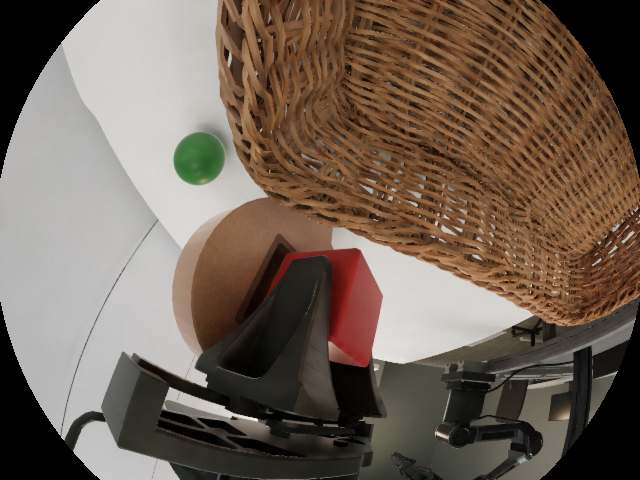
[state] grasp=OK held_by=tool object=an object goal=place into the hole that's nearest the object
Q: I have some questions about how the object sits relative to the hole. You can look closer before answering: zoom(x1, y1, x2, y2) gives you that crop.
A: zoom(190, 190, 380, 380)
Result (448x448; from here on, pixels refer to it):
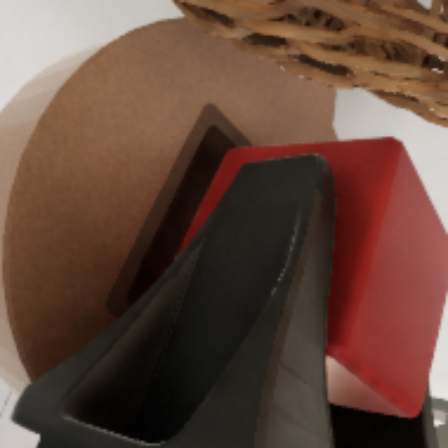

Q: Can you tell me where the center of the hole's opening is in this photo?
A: [233, 254]

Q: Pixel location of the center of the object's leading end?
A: [241, 273]

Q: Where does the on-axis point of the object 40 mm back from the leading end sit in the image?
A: [377, 284]

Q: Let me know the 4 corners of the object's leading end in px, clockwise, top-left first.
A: [226, 145], [309, 243], [257, 386], [144, 313]

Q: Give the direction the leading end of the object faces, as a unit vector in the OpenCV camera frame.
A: [-0.84, 0.09, 0.53]

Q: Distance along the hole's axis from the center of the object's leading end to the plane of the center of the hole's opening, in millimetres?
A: 4 mm

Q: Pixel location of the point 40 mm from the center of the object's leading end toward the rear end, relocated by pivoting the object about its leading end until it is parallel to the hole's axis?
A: [371, 287]

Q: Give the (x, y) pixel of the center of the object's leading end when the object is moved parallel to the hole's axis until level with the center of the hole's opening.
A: [231, 272]

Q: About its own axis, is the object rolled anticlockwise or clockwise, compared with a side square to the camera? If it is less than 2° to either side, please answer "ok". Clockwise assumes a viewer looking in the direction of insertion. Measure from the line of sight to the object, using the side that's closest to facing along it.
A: Clockwise

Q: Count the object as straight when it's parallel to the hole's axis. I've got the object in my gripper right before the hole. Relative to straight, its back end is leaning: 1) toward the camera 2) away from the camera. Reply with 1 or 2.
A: 2

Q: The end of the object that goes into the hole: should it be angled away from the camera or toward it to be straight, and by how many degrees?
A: Away from the camera, 4°

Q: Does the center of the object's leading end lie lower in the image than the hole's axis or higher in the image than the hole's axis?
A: Lower

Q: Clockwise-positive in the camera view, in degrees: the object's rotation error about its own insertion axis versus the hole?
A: 4°

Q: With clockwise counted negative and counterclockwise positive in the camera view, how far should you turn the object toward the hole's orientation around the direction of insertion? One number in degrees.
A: +4°
